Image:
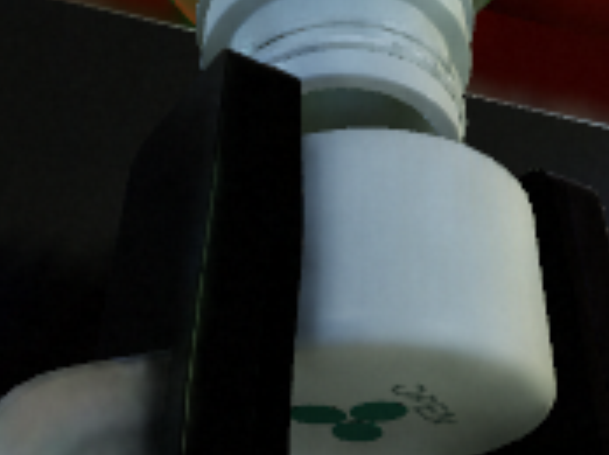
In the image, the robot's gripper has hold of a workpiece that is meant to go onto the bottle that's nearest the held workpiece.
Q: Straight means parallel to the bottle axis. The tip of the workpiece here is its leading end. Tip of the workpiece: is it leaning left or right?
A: Right.
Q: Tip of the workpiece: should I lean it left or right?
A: Left.
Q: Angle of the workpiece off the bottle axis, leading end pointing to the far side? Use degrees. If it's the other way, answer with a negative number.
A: -9
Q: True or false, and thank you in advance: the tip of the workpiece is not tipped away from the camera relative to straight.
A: True
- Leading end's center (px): (368, 211)
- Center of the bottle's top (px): (339, 164)
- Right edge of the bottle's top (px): (465, 158)
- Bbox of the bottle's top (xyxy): [212, 72, 463, 243]
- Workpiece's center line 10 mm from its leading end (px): (369, 319)
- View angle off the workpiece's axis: 62 degrees
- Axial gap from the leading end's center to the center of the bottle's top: 5.9 mm
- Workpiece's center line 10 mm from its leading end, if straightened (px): (374, 310)
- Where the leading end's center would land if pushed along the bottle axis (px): (365, 161)
